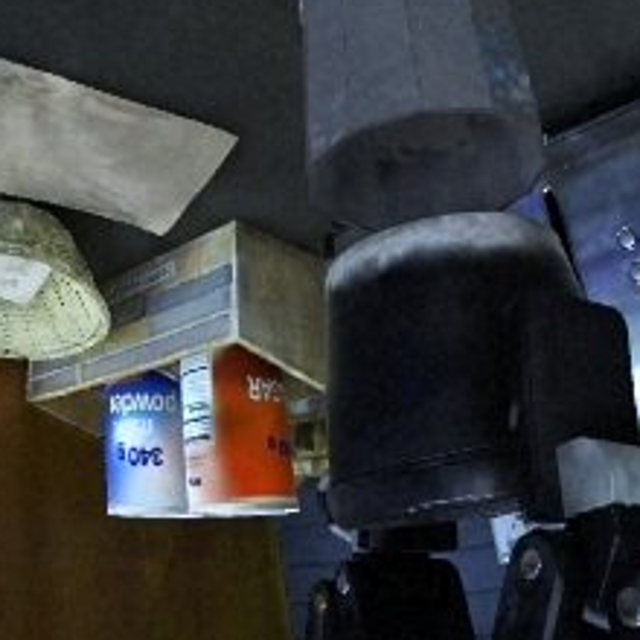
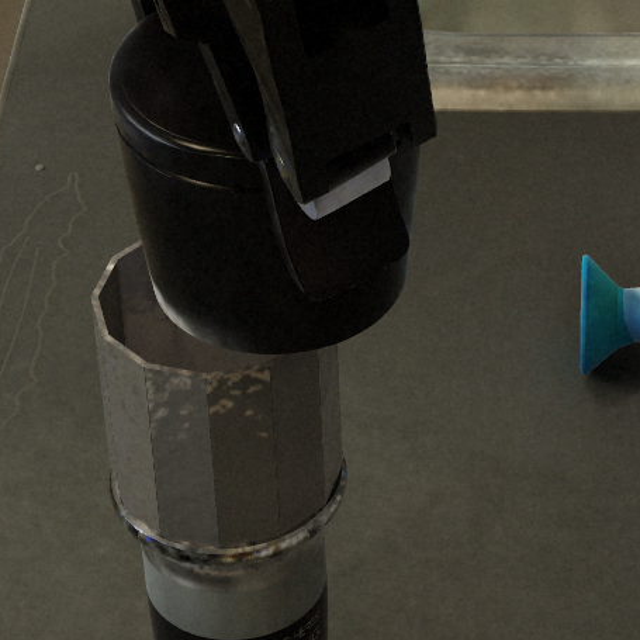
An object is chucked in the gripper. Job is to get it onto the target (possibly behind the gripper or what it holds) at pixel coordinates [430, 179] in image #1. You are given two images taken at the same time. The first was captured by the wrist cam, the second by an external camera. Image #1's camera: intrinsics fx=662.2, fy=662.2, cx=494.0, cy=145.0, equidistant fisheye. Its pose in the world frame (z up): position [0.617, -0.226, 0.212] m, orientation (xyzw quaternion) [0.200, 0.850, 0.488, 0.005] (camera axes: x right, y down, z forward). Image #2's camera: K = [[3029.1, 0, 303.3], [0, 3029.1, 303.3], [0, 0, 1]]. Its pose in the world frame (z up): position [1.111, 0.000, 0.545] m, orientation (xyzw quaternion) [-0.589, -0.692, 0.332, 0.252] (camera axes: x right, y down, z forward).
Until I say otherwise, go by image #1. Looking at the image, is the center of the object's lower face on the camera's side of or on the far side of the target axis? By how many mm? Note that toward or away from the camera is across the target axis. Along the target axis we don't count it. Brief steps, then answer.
Image #1: leading end at (444, 266), target at (430, 179)
Image #2: leading end at (279, 275), target at (212, 294)
Let g be the gap along the axis, d the offset away from image #1's camera, and s the offset to the right in image #1
s ≈ -0.1 mm
In image #1 it looks 18.7 mm out along the axis: 0.87 g + 0.5 d = 18.7
In image #2 it looks 13.6 mm across the axis (right is positive): 0.81 d + 0.58 s = 13.6
Solving: g = 11.8 mm, d = 16.9 mm
=> Far side, 16.9 mm

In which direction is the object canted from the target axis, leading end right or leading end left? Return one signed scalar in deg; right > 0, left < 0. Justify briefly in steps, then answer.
Leading end at (444, 266)
50 mm back along its center line: (489, 500)
If it were straight, that would be at (487, 501)
The difference has a component of 2.2 px right
At about 5.28 px/mm, that's 2.2 / 5.28 = 0.4 mm
Its tail end leans asin(0.4 / 50) = 0° that way
=> 0
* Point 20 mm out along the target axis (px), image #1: (445, 272)
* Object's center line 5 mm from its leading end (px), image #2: (278, 255)
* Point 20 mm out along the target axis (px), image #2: (206, 218)
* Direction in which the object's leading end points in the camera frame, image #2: [0.04, 0.76, 0.64]
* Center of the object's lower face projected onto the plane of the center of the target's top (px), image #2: (282, 321)
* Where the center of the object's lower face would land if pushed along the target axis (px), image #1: (435, 217)
